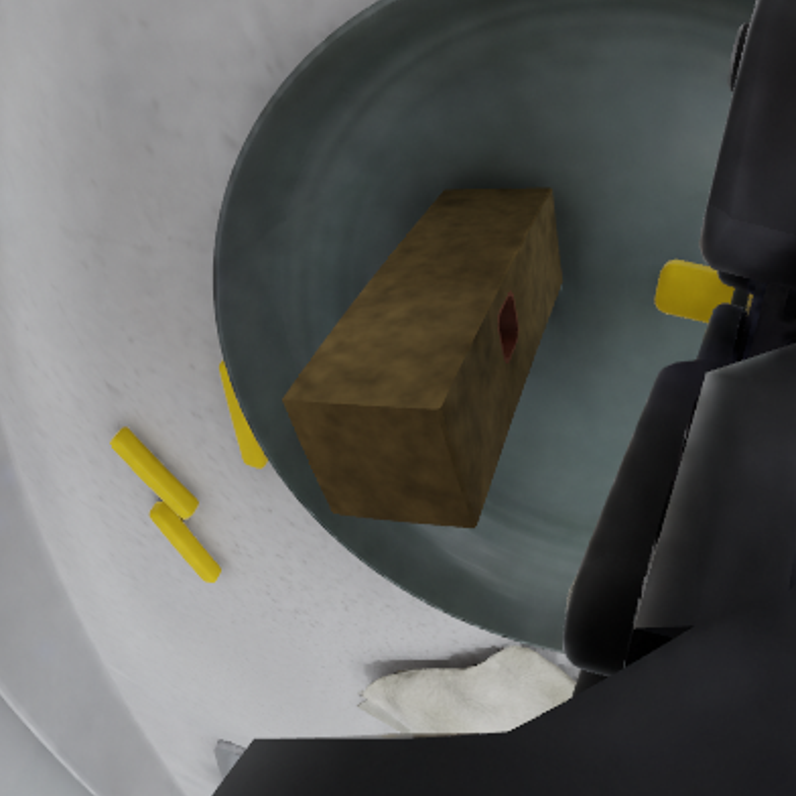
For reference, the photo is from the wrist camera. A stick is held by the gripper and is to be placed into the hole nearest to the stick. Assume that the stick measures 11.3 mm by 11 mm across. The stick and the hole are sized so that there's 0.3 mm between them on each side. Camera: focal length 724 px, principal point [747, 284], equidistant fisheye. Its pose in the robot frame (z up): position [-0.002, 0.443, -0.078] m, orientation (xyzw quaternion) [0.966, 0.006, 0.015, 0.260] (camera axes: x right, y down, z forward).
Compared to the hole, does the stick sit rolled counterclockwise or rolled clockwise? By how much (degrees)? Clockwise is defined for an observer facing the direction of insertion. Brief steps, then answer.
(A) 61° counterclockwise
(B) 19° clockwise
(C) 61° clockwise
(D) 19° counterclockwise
Across its leading end, its midline runs from [654, 305] to [663, 260]
Matched to the hole, that would run from [655, 302] to [662, 262]
So it's rolled about 19° clockwise
Final answer: B
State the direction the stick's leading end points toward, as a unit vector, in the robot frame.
[-0.98, 0.19, -0.10]
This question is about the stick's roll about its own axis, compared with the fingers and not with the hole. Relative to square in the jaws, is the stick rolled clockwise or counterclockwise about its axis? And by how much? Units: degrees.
Clockwise, 11°
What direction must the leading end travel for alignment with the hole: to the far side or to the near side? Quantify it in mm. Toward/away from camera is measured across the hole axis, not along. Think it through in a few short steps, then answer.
Leading end at [658, 283], hole at [508, 327]
Gap along the axis ≈ 32.7 mm
Pushed straight in, it lands at [513, 282]
Its miss has a component of 4.4 px to the far side
Scale that way ≈ 1.3 px/mm
Offset = 4.4 / 1.3 = 3.4 mm
Final answer: Near side, 3.4 mm
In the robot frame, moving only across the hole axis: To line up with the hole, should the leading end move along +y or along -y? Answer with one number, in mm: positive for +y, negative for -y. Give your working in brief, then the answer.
Move toward the bottom of the picture ≈ 9.7 mm, along [0.00, -0.85, 0.53]
Move to the far side ≈ -3.4 mm, along [0.00, -0.53, -0.85]
y: 9.7 × -0.85 + -3.4 × -0.53 = -6.4 mm
Final answer: -6.4
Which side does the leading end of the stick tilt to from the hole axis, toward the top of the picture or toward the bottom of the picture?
Up
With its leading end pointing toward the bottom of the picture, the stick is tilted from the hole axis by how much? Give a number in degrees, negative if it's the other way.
-13
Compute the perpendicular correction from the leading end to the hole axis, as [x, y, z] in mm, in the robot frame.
[0.0, -6.5, 8.0]
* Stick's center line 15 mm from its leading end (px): [726, 298]
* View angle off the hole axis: 73°
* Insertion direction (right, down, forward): [-1.00, 0.00, -0.03]
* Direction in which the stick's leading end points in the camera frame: [-0.97, -0.22, -0.04]
